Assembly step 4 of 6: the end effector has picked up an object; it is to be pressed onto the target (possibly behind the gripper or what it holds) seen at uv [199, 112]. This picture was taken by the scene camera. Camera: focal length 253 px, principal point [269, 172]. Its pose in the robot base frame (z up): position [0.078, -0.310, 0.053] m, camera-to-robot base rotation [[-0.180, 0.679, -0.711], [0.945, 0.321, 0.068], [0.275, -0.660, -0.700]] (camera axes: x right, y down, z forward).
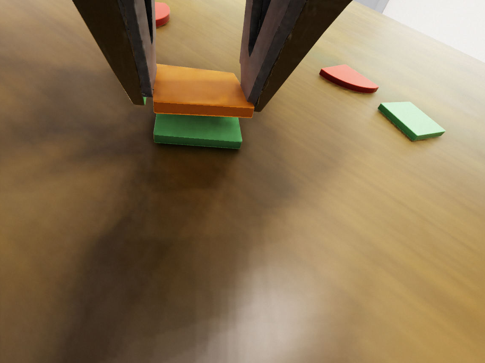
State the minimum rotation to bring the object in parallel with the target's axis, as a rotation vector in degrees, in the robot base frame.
[-4, 7, 0]
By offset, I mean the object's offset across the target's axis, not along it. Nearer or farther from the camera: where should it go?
farther
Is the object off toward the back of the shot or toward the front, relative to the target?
Toward the front
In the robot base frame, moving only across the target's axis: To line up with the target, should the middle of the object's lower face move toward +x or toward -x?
-x
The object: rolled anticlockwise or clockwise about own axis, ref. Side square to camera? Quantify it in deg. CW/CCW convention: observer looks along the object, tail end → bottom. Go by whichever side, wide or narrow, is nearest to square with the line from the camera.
Anticlockwise, 9 degrees
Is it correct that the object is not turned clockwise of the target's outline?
Yes
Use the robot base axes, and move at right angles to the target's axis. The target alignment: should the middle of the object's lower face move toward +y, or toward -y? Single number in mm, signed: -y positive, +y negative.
+0.6
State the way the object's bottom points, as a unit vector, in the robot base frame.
[0.13, 0.07, -0.99]
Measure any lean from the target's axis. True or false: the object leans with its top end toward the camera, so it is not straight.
False
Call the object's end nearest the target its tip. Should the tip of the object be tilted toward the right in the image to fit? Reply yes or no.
no
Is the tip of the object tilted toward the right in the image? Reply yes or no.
yes
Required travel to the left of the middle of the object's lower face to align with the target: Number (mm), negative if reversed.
-0.3
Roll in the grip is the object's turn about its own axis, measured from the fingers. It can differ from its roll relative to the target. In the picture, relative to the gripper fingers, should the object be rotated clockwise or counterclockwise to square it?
It should be rotated clockwise.
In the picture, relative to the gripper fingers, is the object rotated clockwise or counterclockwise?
It's rotated counterclockwise.
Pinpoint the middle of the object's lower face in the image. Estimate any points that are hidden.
[200, 95]
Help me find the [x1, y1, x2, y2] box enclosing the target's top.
[152, 85, 243, 141]
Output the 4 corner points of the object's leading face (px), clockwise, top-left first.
[152, 74], [232, 82], [252, 118], [153, 113]
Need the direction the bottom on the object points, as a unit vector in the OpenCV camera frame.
[-0.23, 0.76, 0.61]
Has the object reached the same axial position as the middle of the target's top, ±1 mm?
No
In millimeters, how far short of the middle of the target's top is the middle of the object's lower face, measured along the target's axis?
7.8 mm
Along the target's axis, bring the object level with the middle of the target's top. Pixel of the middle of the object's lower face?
[198, 117]
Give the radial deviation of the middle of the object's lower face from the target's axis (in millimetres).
2.8 mm
